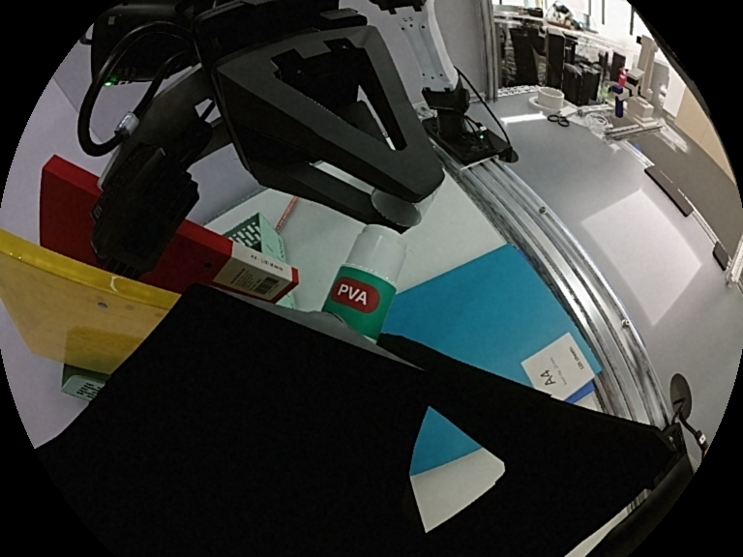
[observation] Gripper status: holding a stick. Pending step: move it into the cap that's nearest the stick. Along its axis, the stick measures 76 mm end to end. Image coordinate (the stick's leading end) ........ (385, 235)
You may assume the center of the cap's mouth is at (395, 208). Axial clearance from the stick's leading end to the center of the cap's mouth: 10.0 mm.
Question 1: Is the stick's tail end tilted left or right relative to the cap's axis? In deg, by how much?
9 degrees right
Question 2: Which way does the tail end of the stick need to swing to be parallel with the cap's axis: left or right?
left
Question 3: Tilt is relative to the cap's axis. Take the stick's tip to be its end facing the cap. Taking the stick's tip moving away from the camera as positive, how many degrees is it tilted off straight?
-3°
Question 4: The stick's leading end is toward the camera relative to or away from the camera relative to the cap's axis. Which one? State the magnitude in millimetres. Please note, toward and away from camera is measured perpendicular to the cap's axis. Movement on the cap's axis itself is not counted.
2 mm away
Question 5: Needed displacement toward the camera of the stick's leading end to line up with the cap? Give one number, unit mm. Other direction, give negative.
2
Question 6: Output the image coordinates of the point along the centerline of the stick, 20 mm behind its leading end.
(363, 290)
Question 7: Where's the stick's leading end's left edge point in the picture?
(364, 226)
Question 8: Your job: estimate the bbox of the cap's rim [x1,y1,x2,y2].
[372, 189, 419, 225]
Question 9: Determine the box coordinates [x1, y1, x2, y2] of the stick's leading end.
[364, 222, 408, 247]
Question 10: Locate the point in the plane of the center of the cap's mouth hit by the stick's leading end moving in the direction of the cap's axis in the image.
(399, 214)
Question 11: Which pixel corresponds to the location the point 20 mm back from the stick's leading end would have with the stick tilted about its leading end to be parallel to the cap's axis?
(354, 285)
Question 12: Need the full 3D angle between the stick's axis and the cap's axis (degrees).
9
